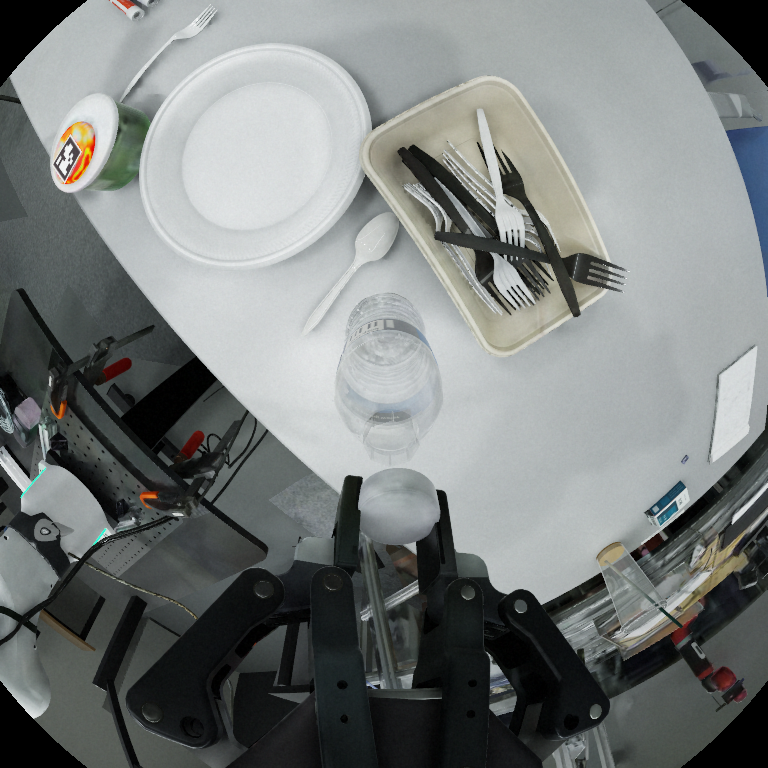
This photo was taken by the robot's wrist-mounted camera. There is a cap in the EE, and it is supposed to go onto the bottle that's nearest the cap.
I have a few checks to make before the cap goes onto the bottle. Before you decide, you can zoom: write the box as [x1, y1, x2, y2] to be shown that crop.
[340, 360, 530, 550]
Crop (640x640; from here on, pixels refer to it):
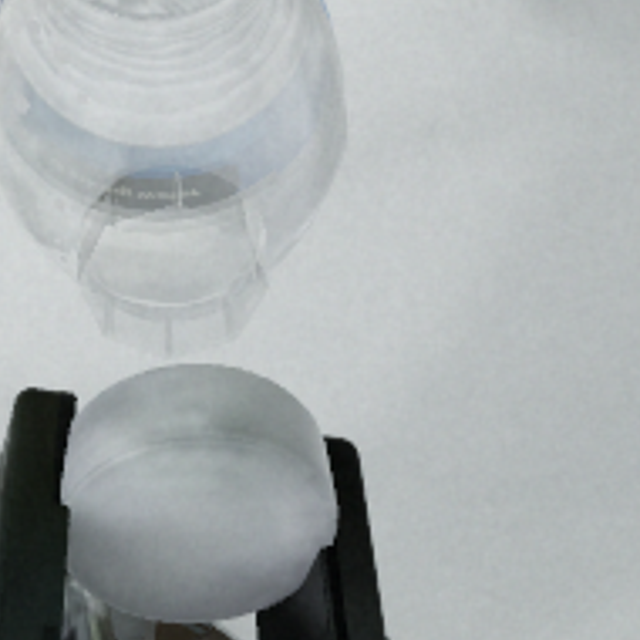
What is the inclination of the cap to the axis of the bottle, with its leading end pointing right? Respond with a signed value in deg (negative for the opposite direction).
0.1
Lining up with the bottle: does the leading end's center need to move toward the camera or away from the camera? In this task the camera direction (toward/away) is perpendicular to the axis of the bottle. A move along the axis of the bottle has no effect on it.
toward
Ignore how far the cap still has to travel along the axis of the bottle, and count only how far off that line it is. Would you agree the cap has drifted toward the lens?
No
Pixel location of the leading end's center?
[191, 462]
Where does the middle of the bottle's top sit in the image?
[174, 286]
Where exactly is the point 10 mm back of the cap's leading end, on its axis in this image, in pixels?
[195, 526]
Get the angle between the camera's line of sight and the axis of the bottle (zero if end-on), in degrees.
35.2 degrees
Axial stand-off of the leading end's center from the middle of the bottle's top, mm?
25.7 mm
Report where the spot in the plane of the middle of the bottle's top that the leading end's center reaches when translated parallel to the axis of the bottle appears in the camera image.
[183, 324]
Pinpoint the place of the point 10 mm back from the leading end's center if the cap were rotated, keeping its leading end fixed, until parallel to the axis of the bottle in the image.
[195, 527]
